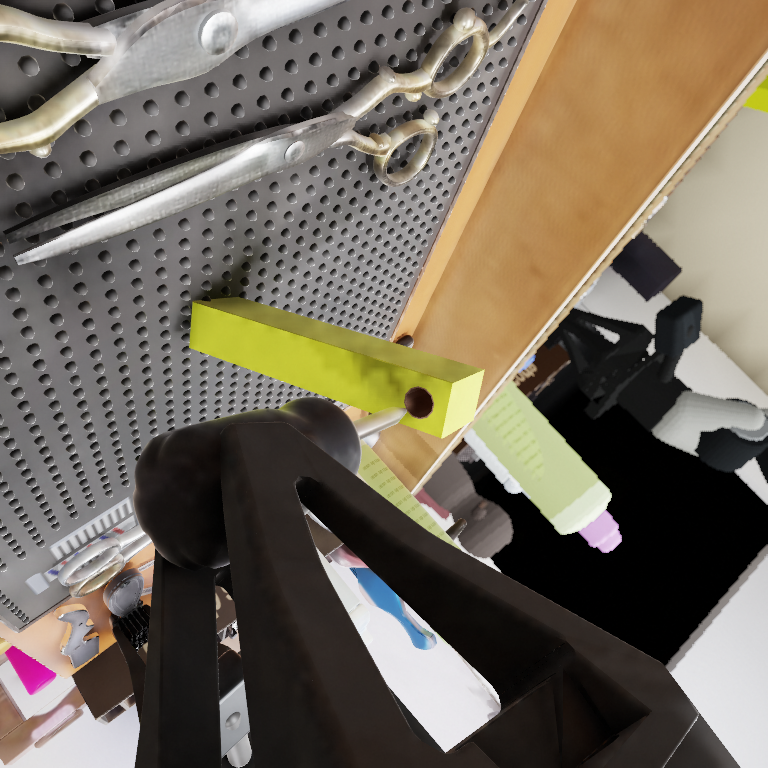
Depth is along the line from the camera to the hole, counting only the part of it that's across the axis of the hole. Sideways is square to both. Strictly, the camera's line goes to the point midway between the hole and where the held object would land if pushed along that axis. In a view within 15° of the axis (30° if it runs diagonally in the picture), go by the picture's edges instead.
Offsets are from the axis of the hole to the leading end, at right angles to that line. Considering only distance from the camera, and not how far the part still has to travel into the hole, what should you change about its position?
Move it closer to the camera
